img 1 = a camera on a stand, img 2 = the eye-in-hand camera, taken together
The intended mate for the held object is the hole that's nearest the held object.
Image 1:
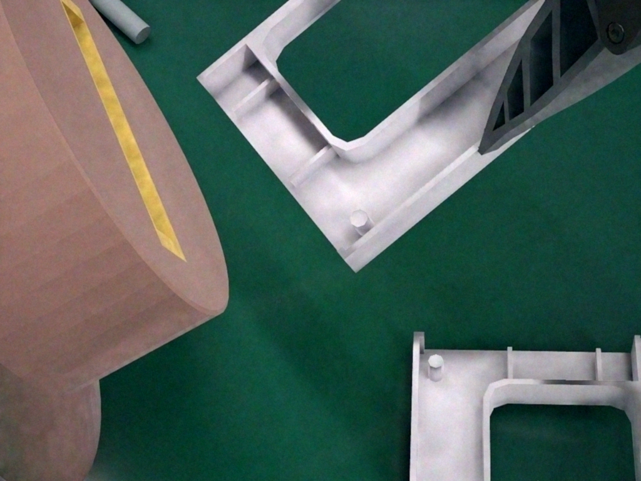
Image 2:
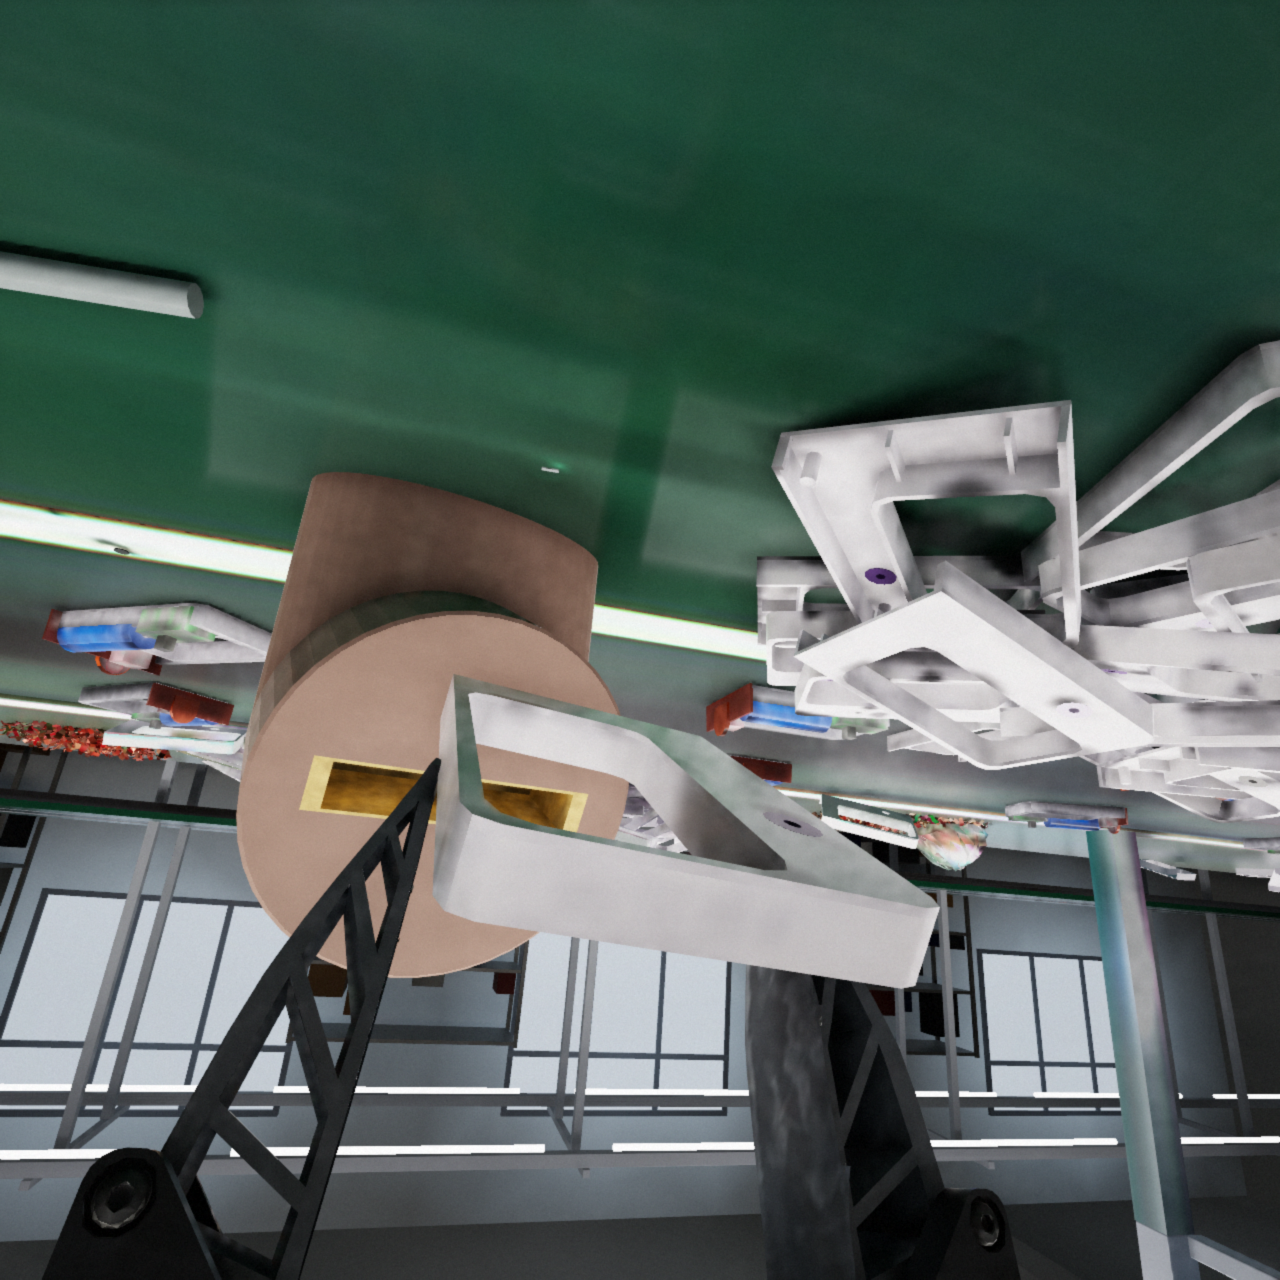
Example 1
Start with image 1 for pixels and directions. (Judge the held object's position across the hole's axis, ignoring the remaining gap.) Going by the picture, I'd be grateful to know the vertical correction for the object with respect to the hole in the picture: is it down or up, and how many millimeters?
Up, 29.1 mm
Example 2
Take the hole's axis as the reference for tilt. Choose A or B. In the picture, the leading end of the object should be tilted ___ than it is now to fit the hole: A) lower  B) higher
B
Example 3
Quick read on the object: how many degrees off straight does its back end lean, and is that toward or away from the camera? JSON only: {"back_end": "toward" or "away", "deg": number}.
{"back_end": "away", "deg": 8}
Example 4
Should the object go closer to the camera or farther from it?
Closer
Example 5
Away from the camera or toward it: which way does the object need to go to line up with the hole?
toward
